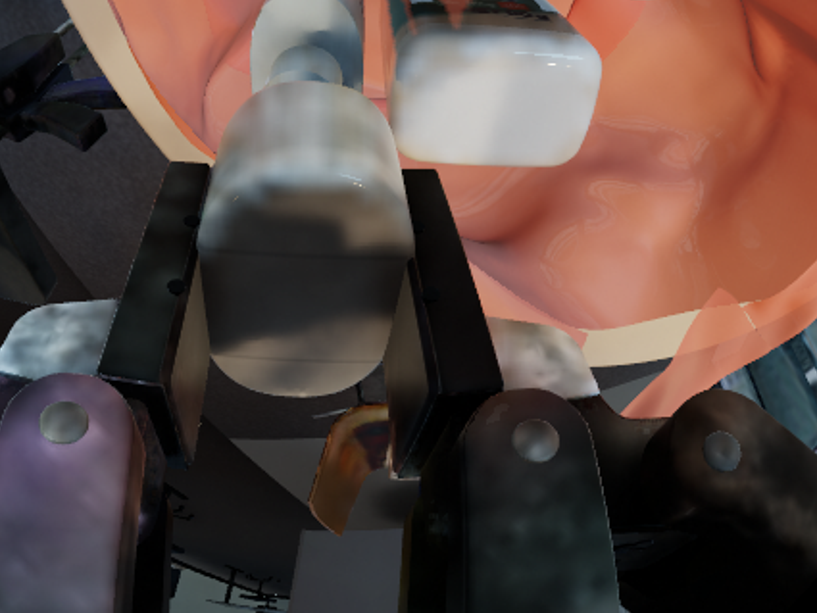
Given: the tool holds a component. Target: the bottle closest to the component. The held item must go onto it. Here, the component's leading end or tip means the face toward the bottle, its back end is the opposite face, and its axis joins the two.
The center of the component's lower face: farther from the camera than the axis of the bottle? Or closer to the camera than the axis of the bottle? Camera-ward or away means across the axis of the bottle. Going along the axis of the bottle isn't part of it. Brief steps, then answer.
Leading end at (303, 211), bottle at (299, 106)
Gap along the axis ≈ 38.8 mm
Pushed straight on, it lands at (321, 94)
Its miss has a component of 15.4 px closer to the camera
Scale that way ≈ 3.95 px/mm
Offset = 15.4 / 3.95 = 3.9 mm
Answer: closer
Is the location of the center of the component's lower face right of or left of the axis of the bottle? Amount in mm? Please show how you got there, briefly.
Leading end at (303, 211), bottle at (299, 106)
Gap along the axis ≈ 38.8 mm
Pushed straight on, it lands at (321, 94)
Its miss has a component of 18.8 px right
Scale that way ≈ 4.52 px/mm
Offset = 18.8 / 4.52 = 4.2 mm
Answer: right, 4.2 mm
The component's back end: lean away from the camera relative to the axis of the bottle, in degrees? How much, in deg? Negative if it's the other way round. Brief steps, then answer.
If it were straight, the component would be seen about 41° from end-on
It's seen about 40° from end-on
Its back end leans 41 - 40 = 1° closer to the camera, so its leading end points farther from the camera
Answer: -1
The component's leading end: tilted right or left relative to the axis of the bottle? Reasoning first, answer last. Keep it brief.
Leading end at (303, 211)
20 mm back along its center line: (301, 309)
If it were straight, that would be at (286, 311)
The difference has a component of 13.7 px right
At about 7.89 px/mm, that's 13.7 / 7.89 = 1.7 mm
Its back end leans asin(1.7 / 20) = 5° that way, so its leading end points left
Answer: left
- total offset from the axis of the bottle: 5.7 mm
